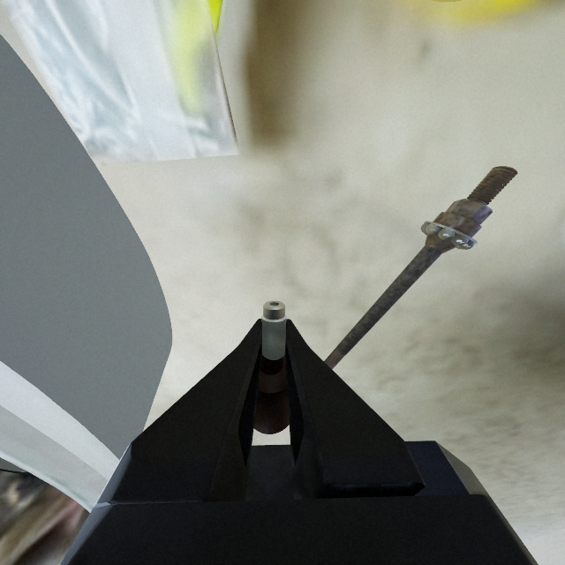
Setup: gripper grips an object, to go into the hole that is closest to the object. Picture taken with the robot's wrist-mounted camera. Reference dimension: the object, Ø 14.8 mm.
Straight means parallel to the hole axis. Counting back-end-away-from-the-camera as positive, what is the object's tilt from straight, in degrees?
13 degrees

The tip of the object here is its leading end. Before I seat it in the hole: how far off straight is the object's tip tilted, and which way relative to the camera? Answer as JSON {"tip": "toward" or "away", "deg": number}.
{"tip": "toward", "deg": 13}

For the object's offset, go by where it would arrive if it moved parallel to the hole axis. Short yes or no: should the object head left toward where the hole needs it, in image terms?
Yes

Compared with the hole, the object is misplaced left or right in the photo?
Right
